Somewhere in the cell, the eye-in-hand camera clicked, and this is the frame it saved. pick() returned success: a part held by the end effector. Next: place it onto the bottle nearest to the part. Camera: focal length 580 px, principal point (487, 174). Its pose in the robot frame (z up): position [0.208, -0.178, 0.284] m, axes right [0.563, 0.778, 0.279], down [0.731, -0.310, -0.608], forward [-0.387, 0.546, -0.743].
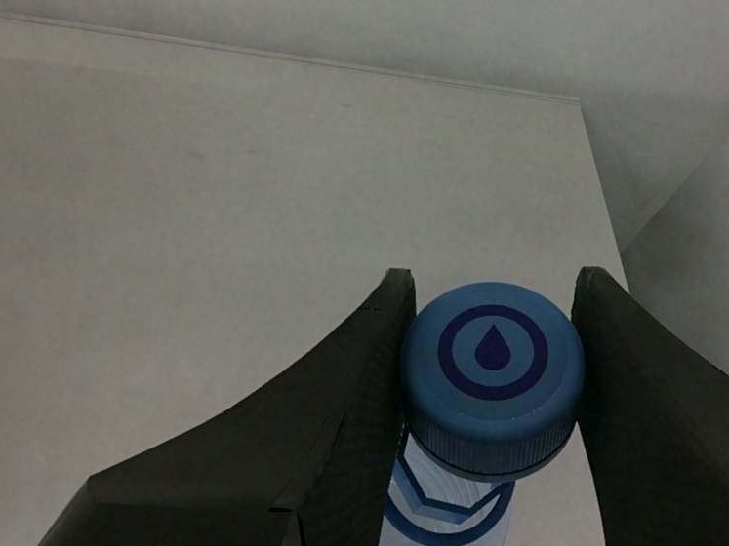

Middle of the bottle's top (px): (458, 445)
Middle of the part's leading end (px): (490, 392)
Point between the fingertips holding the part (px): (491, 320)
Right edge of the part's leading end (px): (577, 389)
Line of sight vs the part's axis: 30 degrees
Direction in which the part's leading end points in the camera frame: [-0.02, 0.77, 0.63]
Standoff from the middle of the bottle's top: 22.9 mm
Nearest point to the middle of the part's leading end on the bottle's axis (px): (489, 411)
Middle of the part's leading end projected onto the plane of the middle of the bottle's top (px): (459, 428)

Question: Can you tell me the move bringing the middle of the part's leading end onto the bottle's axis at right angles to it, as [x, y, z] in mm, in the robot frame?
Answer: [2.5, -2.1, 0.0]

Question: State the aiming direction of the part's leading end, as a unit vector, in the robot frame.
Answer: [0.31, 0.09, -0.95]

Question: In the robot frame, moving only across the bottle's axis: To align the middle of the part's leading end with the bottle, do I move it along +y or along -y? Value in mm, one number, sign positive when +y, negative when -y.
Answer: -2.1

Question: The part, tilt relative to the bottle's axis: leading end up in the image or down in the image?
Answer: Down

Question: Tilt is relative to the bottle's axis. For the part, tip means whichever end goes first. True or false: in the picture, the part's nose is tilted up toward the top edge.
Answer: False

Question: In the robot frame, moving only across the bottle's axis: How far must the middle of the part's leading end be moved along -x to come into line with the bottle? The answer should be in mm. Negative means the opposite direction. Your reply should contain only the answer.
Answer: -2.5

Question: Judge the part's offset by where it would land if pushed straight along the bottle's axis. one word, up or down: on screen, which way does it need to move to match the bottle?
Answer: down

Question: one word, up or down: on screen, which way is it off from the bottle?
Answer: up
